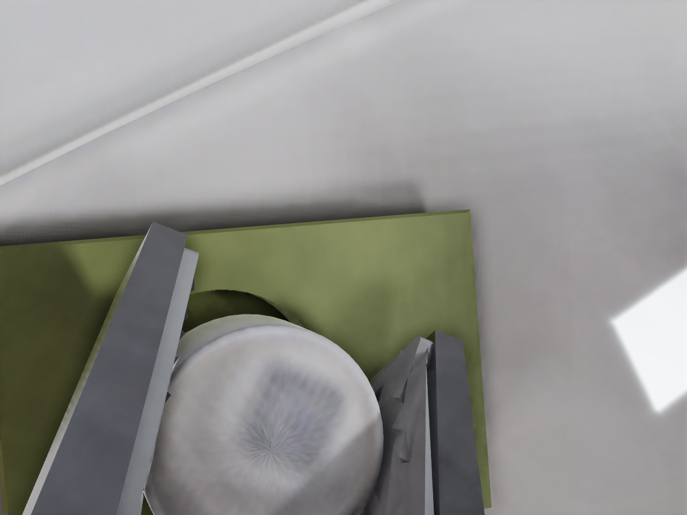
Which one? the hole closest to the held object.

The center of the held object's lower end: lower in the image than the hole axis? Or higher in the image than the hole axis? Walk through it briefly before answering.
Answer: Leading end at (244, 426), hole at (220, 402)
Gap along the axis ≈ 9.9 mm
Pushed straight in, it lands at (230, 411)
Its miss has a component of 10.3 px down in the image
Scale that way ≈ 6.8 px/mm
Offset = 10.3 / 6.8 = 1.5 mm
Answer: lower
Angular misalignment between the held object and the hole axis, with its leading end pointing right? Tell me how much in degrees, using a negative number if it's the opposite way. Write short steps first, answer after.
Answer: Leading end at (244, 426)
10 mm back along its center line: (261, 442)
If it were straight, that would be at (260, 443)
The difference has a component of 1.6 px right
At about 7.95 px/mm, that's 1.6 / 7.95 = 0.2 mm
Its rear end leans asin(0.2 / 10) = 1° that way, so its leading end points left
Answer: -1
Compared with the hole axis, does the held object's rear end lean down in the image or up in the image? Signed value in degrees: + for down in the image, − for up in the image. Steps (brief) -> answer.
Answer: Leading end at (244, 426)
10 mm back along its center line: (261, 442)
If it were straight, that would be at (260, 443)
The difference has a component of 0.6 px up in the image
At about 8.03 px/mm, that's 0.6 / 8.03 = 0.1 mm
Its rear end leans asin(0.1 / 10) = 1° that way, so its leading end points down in the image
Answer: -1
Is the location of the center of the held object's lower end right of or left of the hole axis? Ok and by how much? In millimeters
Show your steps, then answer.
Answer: Leading end at (244, 426), hole at (220, 402)
Gap along the axis ≈ 9.9 mm
Pushed straight in, it lands at (230, 411)
Its miss has a component of 10.2 px right
Scale that way ≈ 6.81 px/mm
Offset = 10.2 / 6.81 = 1.5 mm
Answer: right, 1.5 mm
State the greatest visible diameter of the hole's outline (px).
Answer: 231 px
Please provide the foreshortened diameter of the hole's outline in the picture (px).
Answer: 217 px
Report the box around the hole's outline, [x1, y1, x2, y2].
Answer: [103, 289, 328, 513]
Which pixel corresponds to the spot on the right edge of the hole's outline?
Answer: (328, 395)
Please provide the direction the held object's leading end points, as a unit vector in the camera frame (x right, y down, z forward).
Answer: [-0.33, -0.01, 0.94]
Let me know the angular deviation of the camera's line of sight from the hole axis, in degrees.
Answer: 15°
